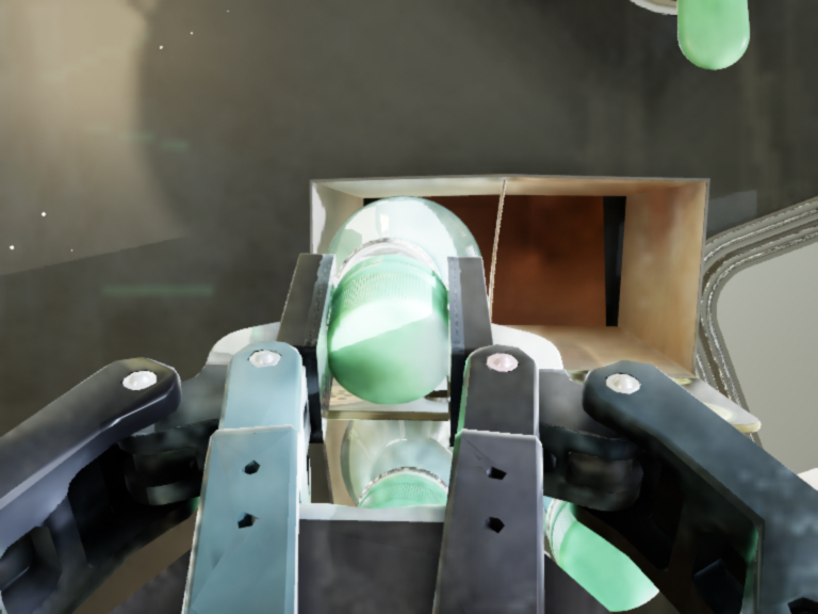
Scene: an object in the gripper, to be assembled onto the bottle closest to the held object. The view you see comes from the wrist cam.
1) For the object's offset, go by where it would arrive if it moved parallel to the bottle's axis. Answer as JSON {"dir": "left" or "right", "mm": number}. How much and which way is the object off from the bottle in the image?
{"dir": "right", "mm": 2.8}
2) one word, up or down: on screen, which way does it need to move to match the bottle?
up
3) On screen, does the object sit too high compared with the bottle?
No
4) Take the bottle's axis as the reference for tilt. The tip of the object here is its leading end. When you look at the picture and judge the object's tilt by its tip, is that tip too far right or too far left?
The tip is too far left.
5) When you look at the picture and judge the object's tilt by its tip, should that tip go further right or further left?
The tip should go further right.
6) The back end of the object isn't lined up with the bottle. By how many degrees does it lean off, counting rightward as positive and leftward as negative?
+2°
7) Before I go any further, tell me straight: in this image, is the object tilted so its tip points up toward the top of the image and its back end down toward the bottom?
Yes
